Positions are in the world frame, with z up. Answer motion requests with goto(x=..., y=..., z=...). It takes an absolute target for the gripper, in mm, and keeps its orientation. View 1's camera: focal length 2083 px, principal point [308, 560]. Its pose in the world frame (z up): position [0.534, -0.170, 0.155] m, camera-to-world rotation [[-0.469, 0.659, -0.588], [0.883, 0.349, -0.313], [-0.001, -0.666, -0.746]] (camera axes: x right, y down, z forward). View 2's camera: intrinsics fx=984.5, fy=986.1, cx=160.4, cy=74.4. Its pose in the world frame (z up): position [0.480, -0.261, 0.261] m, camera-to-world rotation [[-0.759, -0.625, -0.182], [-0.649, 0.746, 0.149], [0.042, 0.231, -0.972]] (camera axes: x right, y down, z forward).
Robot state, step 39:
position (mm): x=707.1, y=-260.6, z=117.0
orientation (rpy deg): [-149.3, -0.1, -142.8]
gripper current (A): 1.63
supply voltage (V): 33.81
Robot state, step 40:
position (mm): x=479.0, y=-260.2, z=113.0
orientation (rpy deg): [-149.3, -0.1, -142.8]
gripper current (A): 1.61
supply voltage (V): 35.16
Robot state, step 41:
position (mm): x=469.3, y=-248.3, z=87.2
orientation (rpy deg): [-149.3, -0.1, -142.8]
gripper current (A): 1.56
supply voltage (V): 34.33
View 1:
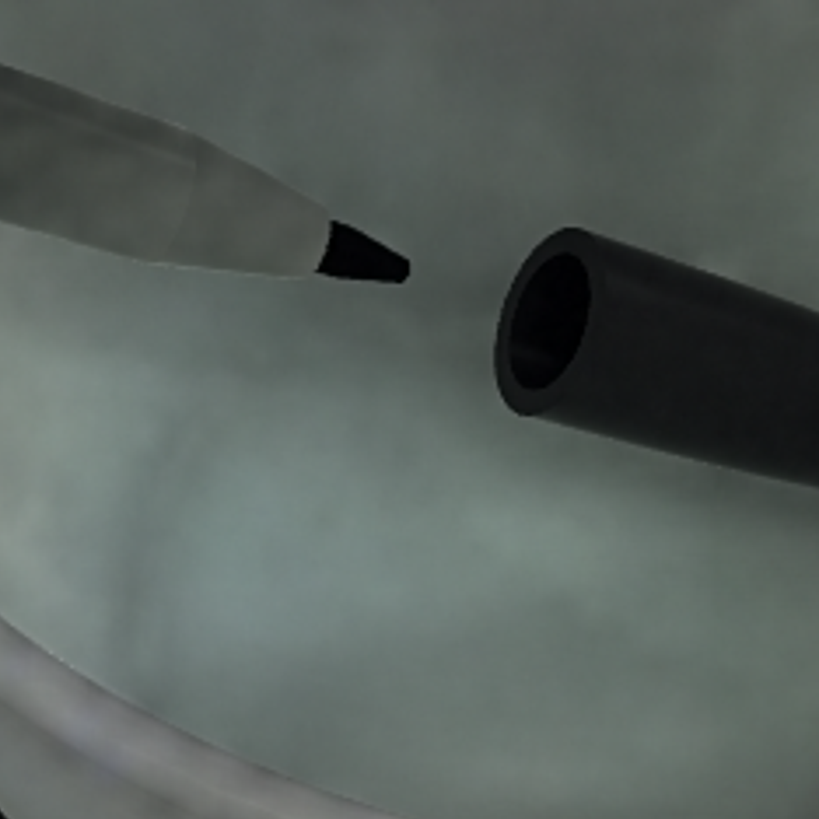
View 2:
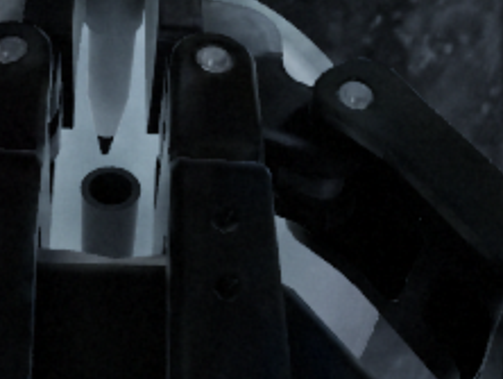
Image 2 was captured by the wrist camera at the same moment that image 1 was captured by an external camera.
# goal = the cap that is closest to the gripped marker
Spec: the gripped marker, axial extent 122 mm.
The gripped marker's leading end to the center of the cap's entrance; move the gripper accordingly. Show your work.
Now at x=469.3, y=-248.3, z=87.2
Move by x=-7.3, y=6.9, z=-6.9
x: 469.3 - 7.3 = 462.0
y: -248.3 + 6.9 = -241.4
z: 87.2 - 6.9 = 80.3
Final answer: goto(x=462.0, y=-241.4, z=80.3)
